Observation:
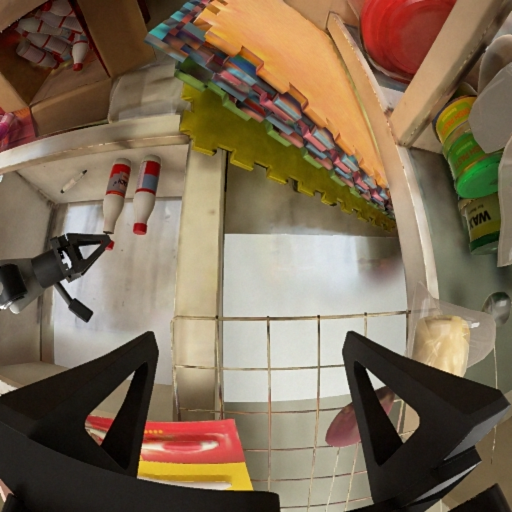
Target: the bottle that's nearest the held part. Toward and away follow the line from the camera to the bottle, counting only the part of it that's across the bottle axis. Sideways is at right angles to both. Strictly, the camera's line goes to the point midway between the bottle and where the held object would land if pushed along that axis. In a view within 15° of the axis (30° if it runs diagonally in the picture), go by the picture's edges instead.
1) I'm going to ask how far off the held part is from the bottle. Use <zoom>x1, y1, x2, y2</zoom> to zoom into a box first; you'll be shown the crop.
<zoom>60, 180, 160, 280</zoom>
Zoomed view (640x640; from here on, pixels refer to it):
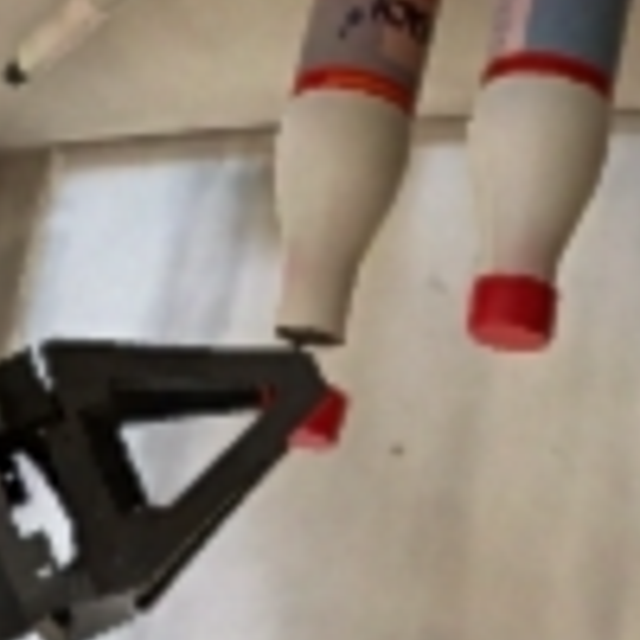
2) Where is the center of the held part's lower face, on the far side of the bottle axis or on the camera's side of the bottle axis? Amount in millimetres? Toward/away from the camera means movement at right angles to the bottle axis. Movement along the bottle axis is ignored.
Hard to tell from this view: somewhere between 17.0 mm to the camera's side and 9.0 mm to the far side. A closer look or another angle would help.
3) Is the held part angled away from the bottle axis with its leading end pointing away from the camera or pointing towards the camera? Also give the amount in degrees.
0°
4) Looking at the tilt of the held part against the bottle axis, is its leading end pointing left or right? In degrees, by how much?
right, 7°
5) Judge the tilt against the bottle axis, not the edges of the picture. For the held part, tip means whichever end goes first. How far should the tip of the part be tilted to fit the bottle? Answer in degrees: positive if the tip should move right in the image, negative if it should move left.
-7°
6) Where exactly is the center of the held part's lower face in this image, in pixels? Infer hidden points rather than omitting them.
(309, 389)
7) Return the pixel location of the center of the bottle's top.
(309, 337)
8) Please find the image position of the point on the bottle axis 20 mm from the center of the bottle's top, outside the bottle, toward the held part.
(298, 406)
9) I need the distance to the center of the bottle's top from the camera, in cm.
47.8 cm
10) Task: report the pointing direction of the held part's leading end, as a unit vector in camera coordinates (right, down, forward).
[0.09, -0.95, 0.31]
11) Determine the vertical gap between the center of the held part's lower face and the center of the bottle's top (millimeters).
14.1 mm
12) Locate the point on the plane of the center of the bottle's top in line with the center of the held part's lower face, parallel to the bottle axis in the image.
(316, 341)
